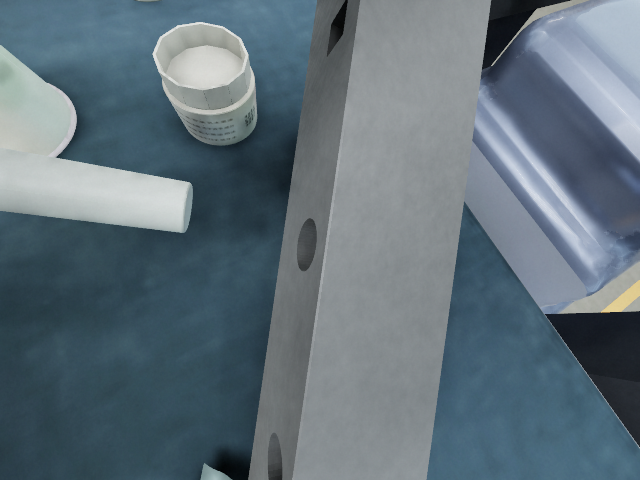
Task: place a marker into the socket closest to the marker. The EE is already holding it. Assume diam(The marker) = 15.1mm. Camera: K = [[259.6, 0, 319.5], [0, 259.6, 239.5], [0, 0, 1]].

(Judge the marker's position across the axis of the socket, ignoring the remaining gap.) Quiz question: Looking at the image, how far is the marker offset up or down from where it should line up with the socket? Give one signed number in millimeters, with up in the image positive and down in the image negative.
+6 mm
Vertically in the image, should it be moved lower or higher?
Lower
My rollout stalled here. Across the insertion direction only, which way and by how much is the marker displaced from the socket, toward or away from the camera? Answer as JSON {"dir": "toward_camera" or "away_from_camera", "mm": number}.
{"dir": "away_from_camera", "mm": 11}
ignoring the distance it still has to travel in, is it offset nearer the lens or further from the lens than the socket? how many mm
further from the lens, 11 mm
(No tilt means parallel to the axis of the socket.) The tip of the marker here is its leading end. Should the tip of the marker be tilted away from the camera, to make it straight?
Yes
